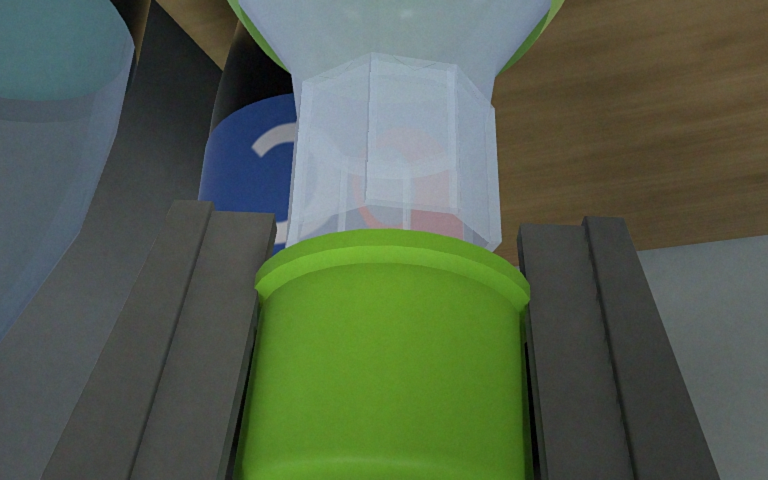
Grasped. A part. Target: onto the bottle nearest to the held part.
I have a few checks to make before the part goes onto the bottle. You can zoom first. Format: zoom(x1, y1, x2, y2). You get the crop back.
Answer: zoom(260, 40, 700, 480)
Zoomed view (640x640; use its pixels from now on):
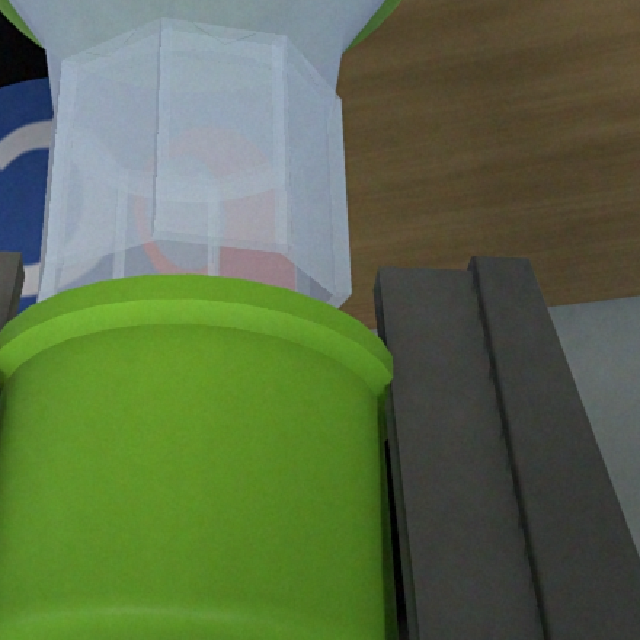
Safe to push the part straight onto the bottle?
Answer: No. Swing the part's tail end 10 degrees to the far side, pivoting on its leading end. Then guide it straight on.
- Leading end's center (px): (191, 390)
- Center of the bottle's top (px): (189, 304)
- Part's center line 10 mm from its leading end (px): (185, 508)
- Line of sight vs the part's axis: 62 degrees
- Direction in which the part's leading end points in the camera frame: [0.05, -0.83, 0.56]
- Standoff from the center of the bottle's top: 7.8 mm
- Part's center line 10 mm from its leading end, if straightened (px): (189, 514)
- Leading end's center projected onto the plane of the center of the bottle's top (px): (192, 301)
